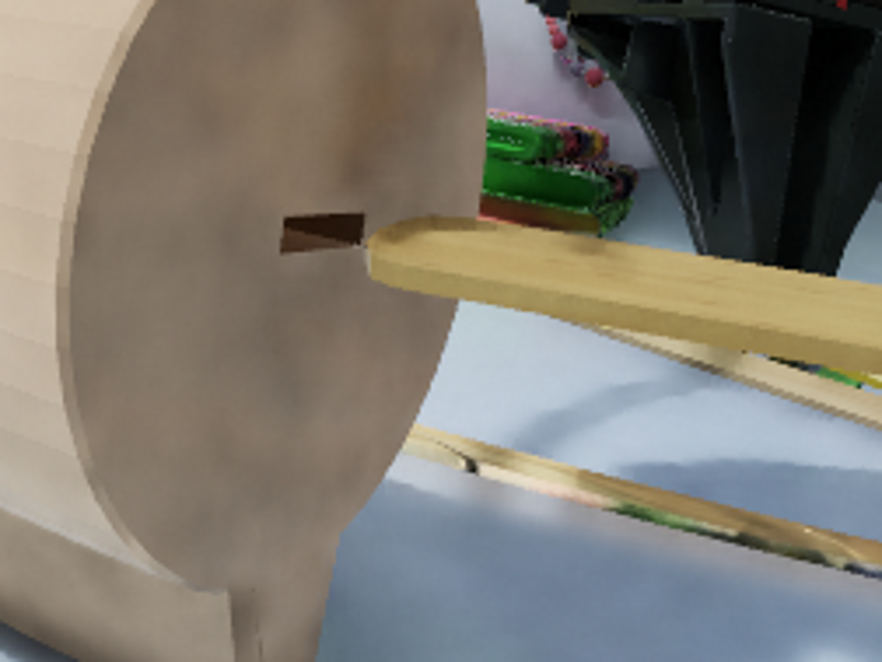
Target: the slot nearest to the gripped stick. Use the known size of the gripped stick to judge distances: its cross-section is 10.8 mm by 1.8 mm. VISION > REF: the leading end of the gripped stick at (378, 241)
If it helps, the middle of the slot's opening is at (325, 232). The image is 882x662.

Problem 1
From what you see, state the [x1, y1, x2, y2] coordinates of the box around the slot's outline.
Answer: [279, 212, 366, 254]
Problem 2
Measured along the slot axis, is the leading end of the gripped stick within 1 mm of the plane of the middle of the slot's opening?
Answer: No
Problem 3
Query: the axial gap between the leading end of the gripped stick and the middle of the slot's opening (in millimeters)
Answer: 5.1
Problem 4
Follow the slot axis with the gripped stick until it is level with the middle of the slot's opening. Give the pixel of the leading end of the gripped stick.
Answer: (322, 228)
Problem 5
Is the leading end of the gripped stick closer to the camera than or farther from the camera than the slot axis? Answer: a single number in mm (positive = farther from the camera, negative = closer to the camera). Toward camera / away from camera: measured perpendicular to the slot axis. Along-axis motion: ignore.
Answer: -0.5
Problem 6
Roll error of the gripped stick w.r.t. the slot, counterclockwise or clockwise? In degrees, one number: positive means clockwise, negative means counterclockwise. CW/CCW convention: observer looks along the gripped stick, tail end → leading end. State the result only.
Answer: -15
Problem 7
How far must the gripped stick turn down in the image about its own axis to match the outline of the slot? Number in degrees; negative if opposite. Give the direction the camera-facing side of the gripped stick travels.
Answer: -15
